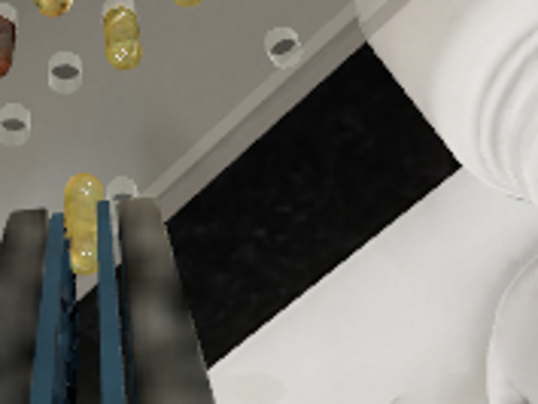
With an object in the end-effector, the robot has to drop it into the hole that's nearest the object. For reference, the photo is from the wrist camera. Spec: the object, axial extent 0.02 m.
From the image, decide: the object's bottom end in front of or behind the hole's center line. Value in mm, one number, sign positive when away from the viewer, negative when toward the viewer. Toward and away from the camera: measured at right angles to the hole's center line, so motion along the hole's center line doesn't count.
+3.5
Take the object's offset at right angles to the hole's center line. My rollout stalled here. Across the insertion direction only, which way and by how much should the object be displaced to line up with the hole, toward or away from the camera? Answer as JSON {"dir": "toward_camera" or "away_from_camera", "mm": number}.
{"dir": "toward_camera", "mm": 3.5}
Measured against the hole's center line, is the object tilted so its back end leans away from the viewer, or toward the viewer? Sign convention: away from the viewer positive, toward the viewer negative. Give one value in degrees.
+1
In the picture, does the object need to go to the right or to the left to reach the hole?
It needs to go to the left.
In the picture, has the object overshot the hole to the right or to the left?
It has overshot to the right.
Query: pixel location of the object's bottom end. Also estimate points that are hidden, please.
(83, 180)
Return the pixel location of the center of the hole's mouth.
(65, 79)
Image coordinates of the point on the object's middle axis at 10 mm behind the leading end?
(85, 222)
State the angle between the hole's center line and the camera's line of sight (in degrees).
30°
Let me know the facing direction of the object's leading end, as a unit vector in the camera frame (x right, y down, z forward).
[-0.13, -0.46, 0.88]
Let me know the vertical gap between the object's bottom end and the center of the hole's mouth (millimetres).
26.1 mm
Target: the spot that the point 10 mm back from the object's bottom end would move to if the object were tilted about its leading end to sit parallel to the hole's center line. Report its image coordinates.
(84, 221)
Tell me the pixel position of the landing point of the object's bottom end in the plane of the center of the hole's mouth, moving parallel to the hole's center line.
(82, 95)
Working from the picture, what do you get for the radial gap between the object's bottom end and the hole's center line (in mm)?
4.7 mm
